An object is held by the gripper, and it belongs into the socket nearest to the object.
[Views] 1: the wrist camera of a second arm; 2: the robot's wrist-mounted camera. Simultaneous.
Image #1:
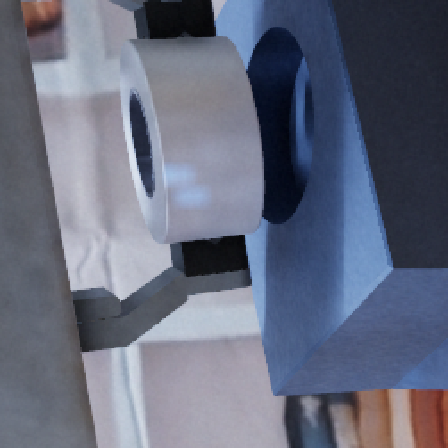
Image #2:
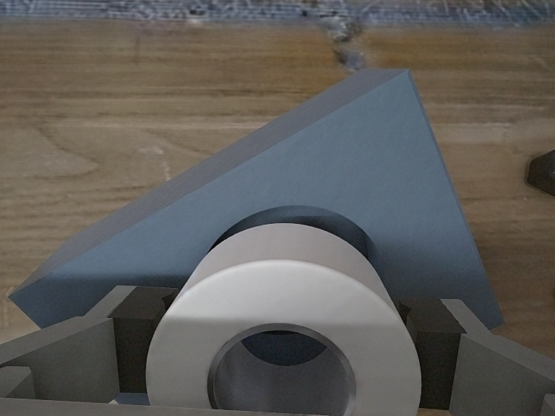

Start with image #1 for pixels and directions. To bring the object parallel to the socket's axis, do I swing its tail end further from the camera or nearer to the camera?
Nearer
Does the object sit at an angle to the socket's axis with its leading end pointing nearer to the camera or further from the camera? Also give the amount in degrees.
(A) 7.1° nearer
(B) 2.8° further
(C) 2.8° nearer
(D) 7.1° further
A
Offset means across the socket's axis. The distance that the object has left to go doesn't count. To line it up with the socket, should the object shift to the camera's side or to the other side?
the other side
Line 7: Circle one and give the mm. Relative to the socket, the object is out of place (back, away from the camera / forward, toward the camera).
Forward, toward the camera, 1.1 mm
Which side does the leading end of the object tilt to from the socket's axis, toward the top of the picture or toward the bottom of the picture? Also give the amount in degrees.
Up, 8.2°
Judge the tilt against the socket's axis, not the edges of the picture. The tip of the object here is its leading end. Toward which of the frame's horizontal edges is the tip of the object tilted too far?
Toward the top edge
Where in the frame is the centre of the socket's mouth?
x=275, y=126
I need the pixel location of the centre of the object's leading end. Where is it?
x=237, y=136
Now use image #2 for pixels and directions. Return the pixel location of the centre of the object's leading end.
x=284, y=321
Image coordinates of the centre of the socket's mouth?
x=292, y=293
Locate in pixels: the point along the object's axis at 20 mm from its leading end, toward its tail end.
x=281, y=373
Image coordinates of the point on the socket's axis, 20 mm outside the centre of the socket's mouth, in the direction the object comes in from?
x=302, y=342
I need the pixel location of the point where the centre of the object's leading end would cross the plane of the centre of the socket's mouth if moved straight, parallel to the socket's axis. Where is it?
x=280, y=297
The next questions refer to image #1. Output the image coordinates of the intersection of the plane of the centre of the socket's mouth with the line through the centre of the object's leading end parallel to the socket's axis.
x=276, y=138
